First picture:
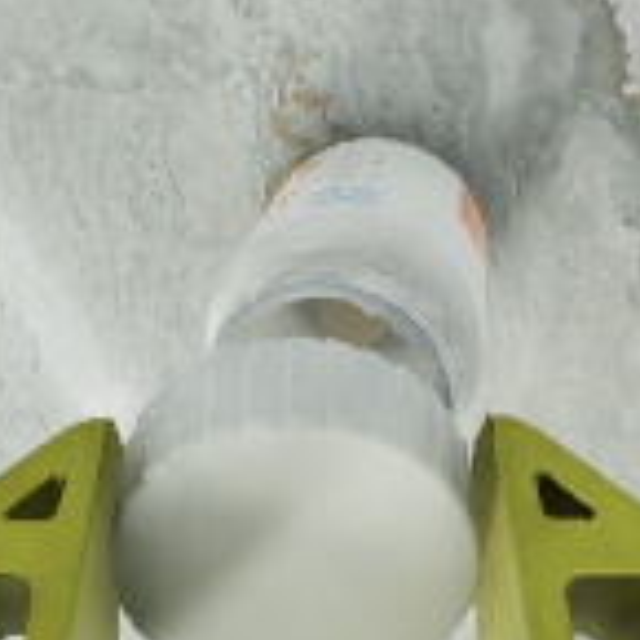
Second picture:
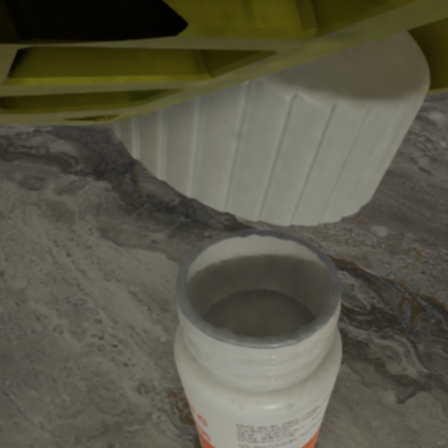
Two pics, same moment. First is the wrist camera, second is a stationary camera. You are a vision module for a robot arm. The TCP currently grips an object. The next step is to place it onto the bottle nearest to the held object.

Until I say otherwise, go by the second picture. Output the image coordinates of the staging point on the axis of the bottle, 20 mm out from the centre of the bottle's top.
x=259, y=190
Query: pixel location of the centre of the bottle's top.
x=259, y=280
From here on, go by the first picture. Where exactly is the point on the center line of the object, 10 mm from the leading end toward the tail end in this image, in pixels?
x=295, y=542
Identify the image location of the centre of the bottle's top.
x=324, y=405
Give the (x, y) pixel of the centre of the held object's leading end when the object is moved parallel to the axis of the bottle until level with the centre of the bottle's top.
x=326, y=392
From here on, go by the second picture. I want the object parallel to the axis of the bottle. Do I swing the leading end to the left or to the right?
right
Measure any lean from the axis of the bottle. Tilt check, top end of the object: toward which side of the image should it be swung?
Left
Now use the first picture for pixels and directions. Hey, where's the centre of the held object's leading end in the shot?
x=296, y=486
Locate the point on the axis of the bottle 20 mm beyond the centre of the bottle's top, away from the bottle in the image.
x=304, y=468
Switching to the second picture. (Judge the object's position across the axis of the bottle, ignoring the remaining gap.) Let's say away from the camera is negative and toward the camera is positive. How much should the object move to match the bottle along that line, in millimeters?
+2 mm
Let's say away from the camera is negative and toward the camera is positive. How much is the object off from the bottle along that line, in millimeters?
-2 mm
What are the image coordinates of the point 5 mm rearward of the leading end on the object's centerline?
x=261, y=93
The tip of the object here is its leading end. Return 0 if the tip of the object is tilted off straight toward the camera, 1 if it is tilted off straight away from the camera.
1
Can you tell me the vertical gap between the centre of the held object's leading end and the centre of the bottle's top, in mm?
29
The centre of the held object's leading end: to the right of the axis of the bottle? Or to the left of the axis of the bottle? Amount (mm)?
1 mm left
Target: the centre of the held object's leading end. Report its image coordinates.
x=254, y=129
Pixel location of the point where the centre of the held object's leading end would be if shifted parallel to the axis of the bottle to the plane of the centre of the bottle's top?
x=255, y=274
